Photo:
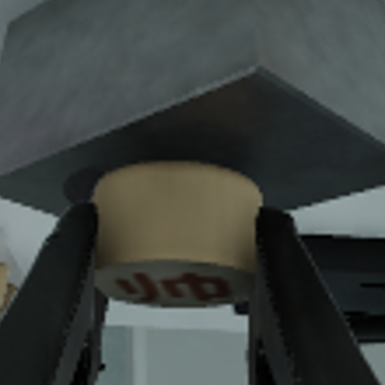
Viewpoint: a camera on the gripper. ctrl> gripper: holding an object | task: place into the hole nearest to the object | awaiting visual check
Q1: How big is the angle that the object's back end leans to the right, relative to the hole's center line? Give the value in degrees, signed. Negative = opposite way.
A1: 0
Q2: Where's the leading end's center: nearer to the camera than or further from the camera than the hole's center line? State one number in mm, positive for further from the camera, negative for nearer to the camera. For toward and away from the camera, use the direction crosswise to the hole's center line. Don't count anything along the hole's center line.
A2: -14
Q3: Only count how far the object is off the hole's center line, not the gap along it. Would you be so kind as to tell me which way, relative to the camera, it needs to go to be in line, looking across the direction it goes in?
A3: Away from the camera
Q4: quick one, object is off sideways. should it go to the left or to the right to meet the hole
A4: to the left
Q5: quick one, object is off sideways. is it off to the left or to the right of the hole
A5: to the right
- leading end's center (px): [177, 190]
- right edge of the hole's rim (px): [235, 197]
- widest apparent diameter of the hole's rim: 174 px
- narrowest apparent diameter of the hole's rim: 63 px
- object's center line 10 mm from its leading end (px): [175, 267]
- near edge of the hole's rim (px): [149, 159]
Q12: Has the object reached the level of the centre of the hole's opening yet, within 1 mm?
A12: no
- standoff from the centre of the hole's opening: 4 mm
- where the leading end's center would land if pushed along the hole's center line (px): [178, 163]
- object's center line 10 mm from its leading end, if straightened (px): [175, 266]
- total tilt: 0 degrees
